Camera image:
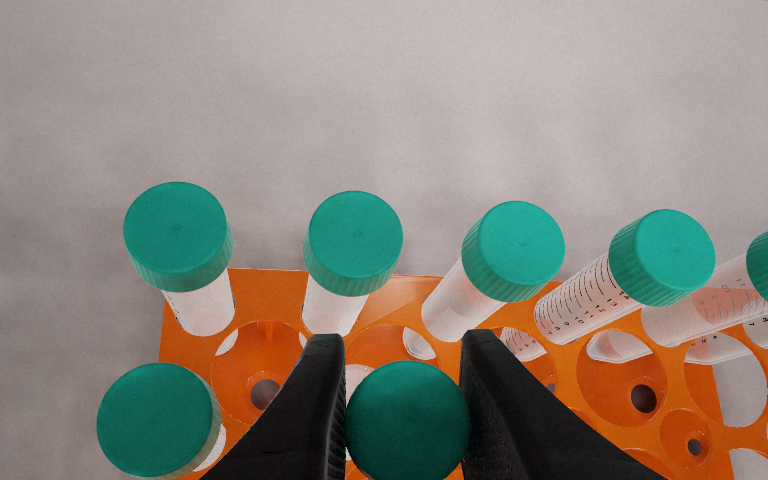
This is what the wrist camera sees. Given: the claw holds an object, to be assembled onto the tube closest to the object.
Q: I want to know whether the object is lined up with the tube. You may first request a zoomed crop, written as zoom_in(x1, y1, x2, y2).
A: zoom_in(300, 150, 630, 480)
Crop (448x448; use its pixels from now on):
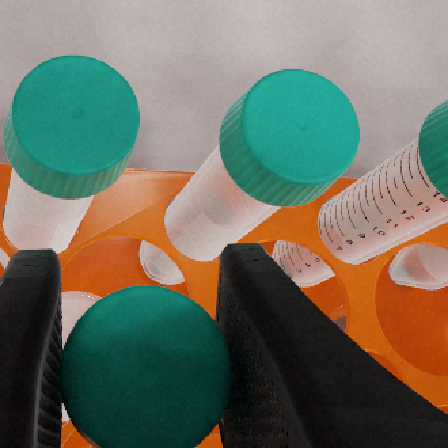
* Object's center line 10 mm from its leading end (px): (146, 370)
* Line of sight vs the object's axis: 4°
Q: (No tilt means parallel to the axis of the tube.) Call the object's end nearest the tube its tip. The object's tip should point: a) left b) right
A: a
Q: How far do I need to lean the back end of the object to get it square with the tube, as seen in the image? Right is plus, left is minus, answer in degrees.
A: 8°
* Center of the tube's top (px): (75, 350)
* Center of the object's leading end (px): (142, 374)
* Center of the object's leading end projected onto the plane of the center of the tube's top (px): (128, 381)
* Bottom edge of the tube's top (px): (74, 413)
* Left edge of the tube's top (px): (14, 349)
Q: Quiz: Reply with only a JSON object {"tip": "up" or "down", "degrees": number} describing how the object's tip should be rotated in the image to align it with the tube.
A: {"tip": "down", "degrees": 3}
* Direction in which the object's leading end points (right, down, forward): [-0.02, 0.32, 0.95]
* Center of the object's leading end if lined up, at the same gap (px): (84, 341)
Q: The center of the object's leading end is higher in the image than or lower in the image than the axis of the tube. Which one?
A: Lower
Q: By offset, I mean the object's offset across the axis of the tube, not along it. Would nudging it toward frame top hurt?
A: No
